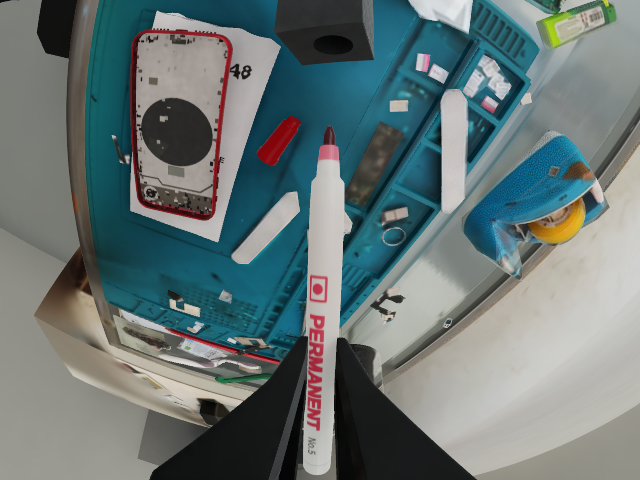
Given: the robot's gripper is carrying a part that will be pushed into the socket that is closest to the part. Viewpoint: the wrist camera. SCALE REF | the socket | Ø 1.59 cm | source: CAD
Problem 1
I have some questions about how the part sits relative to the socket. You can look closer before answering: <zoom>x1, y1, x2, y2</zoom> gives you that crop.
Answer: <zoom>170, 0, 420, 250</zoom>
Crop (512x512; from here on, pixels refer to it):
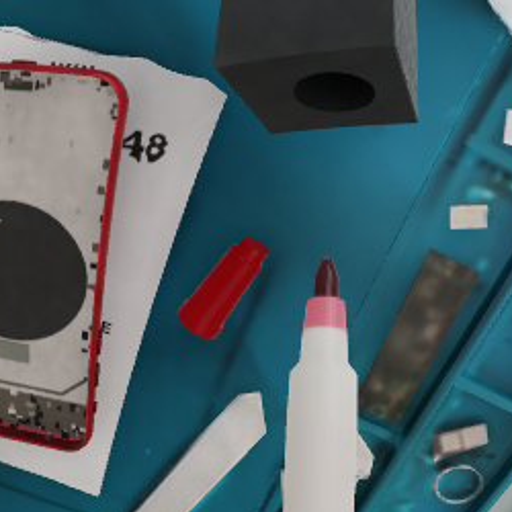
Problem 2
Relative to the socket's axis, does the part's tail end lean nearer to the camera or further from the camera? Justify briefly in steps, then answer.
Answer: If it were straight, the part would be seen about 74° from end-on
It's seen about 70° from end-on
Its tail end leans 74 - 70 = 4° nearer to the camera, so its leading end points further from the camera
Answer: Nearer
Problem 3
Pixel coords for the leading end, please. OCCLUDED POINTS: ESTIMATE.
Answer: (327, 257)
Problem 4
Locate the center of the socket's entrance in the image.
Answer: (334, 93)
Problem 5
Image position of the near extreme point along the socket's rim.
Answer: (334, 72)
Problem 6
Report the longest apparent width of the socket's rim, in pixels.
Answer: 83 px
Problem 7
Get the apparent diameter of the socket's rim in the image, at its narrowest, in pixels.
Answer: 40 px
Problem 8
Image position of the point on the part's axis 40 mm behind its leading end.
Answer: (319, 479)
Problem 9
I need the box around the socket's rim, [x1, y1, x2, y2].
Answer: [292, 72, 375, 111]
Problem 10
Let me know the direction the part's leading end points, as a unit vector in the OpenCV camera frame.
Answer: [0.04, -1.00, -0.02]
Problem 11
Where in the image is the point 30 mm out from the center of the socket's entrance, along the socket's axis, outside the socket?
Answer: (329, 232)
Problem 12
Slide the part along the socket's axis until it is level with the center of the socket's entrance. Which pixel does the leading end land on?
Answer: (333, 92)
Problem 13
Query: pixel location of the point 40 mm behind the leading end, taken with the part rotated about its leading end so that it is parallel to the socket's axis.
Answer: (318, 478)
